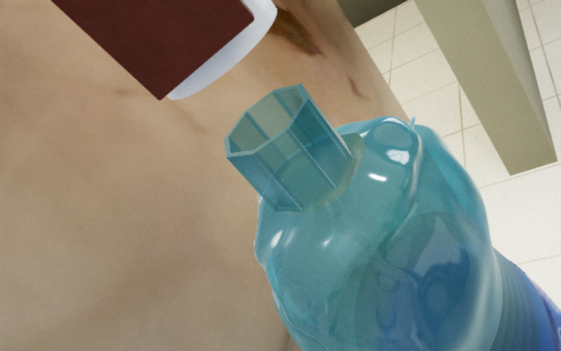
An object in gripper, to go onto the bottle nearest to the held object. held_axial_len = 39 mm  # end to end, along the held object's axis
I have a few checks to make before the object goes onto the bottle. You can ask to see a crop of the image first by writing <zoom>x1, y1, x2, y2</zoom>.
<zoom>110, 0, 370, 260</zoom>
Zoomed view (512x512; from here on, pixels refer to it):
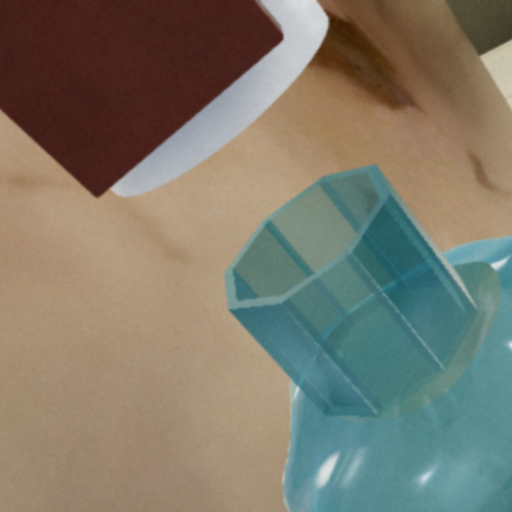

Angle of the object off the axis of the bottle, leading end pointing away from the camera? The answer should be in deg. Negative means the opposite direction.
-1

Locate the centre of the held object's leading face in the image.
(216, 101)

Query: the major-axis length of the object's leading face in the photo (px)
277 px

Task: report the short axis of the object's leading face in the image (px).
70 px

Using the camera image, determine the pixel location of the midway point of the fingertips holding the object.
(185, 49)

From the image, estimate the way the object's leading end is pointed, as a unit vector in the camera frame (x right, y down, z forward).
[0.58, 0.66, 0.47]

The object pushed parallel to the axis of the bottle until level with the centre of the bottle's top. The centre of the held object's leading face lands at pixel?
(316, 225)
